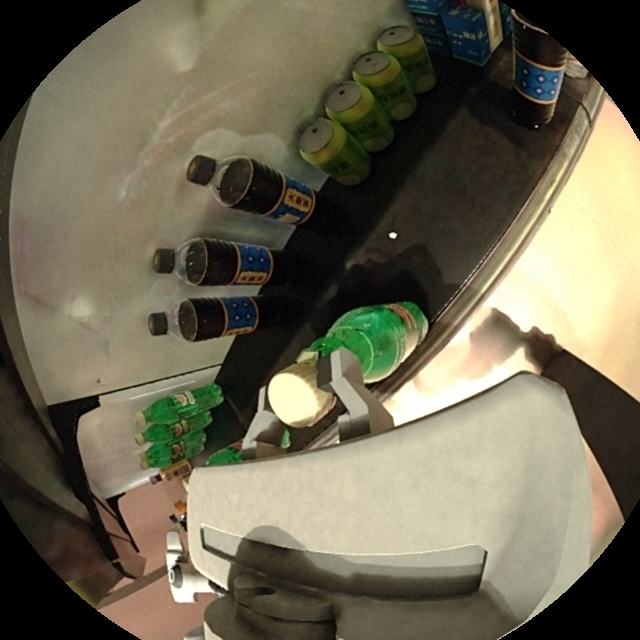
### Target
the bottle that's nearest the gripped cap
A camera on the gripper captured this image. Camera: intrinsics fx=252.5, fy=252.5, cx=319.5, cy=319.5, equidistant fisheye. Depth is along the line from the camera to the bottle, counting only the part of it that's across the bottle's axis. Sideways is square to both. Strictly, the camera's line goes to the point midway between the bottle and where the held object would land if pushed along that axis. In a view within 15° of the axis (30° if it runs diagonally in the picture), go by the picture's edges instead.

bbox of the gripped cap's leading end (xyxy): [288, 360, 336, 413]
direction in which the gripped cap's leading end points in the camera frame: [0.50, -0.13, 0.86]
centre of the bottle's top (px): (313, 370)

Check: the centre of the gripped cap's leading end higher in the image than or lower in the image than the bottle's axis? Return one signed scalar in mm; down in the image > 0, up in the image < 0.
+8.3
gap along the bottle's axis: 8.7 mm
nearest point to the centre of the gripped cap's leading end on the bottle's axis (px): (303, 374)
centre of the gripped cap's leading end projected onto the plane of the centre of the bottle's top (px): (320, 383)
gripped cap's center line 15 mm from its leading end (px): (294, 398)

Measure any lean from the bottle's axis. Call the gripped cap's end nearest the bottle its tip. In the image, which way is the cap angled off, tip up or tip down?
Tip up

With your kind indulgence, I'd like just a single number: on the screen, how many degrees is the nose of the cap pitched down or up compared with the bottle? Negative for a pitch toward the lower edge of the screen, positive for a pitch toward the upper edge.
+3°
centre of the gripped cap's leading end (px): (311, 388)
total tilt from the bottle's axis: 3°
